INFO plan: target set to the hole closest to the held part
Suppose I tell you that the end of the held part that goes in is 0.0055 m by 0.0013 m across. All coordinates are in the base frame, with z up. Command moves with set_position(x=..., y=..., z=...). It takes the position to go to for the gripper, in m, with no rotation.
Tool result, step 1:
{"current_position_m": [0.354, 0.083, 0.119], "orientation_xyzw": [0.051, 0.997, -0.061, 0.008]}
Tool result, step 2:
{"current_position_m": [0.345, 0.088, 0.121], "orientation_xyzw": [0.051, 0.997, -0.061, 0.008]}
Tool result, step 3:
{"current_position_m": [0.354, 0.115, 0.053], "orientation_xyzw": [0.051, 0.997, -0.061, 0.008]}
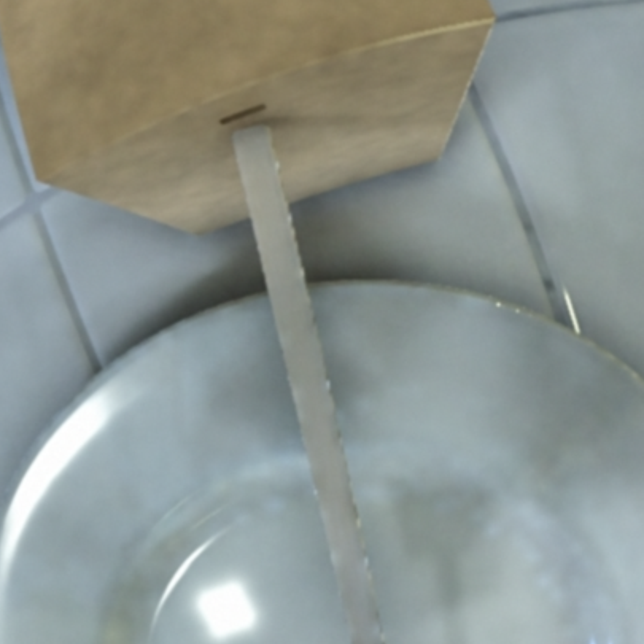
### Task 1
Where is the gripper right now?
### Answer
[0.354, 0.115, 0.053]
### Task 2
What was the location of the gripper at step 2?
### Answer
[0.345, 0.088, 0.121]
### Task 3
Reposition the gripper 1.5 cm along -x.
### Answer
set_position(x=0.339, y=0.115, z=0.053)
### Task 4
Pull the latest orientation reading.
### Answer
[0.051, 0.997, -0.061, 0.008]
